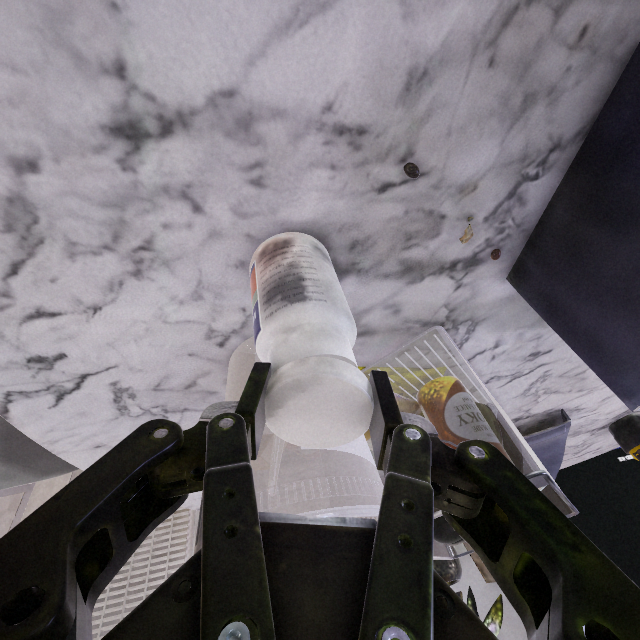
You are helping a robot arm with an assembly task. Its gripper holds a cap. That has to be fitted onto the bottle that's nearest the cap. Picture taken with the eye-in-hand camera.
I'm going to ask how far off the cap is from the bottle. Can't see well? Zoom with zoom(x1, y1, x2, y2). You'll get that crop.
zoom(210, 270, 400, 460)
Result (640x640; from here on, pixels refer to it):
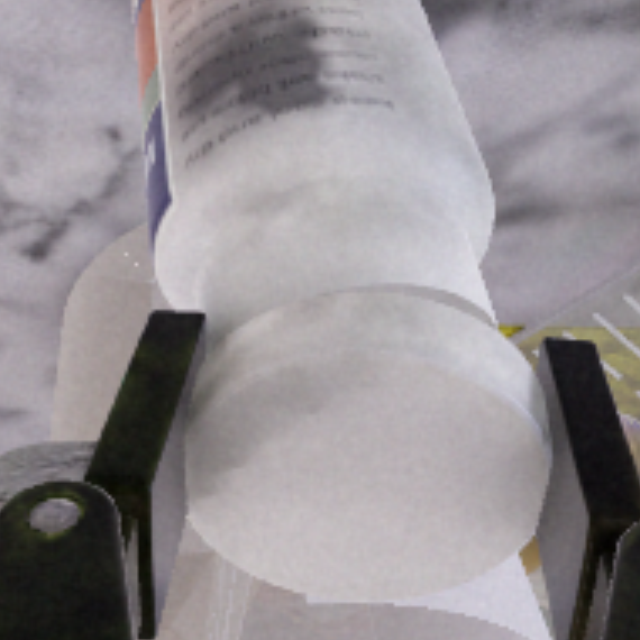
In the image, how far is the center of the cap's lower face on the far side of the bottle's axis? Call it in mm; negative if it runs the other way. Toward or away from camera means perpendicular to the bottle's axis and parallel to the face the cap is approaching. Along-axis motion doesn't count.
-0.6
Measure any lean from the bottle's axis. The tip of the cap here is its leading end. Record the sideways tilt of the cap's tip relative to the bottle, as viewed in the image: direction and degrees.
Right, 10°
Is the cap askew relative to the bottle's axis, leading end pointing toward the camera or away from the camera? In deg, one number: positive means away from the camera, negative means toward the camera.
11
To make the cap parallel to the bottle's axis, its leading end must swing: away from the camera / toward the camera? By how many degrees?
Toward, 11°
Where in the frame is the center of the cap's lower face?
(366, 425)
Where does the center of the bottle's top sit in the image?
(357, 382)
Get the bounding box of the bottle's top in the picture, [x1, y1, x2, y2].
[204, 283, 502, 466]
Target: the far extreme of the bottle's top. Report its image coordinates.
(374, 459)
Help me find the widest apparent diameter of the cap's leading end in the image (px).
359 px
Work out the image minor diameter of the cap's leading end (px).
249 px
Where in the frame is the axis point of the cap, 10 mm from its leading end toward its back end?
(365, 487)
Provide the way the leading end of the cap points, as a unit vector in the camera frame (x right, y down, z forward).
[0.02, -0.57, 0.82]
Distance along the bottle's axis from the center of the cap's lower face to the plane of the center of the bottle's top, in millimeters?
7.2 mm
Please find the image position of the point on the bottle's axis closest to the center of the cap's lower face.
(367, 428)
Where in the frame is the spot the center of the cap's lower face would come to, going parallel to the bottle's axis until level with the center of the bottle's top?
(356, 380)
